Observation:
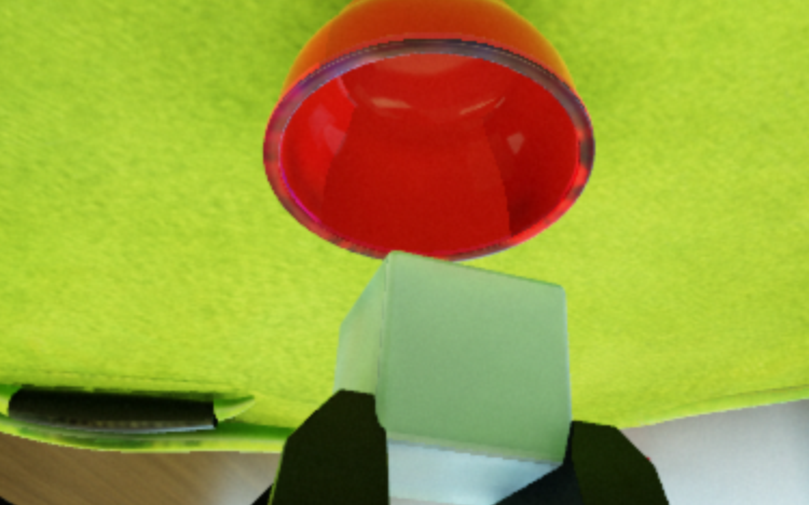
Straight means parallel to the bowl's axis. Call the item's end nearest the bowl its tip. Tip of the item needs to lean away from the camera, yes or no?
Yes
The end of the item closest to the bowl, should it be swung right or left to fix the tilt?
It should be swung left.
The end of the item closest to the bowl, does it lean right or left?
It leans right.
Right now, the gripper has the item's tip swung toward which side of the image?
Right
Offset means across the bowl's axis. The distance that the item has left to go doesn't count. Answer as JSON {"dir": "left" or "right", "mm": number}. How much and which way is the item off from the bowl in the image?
{"dir": "right", "mm": 1.8}
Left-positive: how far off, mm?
-1.8 mm
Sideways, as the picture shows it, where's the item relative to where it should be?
Too far right
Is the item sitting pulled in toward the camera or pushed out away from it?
Pushed out away from the camera, 7.1 mm.
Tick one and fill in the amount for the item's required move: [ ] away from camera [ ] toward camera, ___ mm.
Toward camera, 7.1 mm
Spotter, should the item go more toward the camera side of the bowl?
Yes
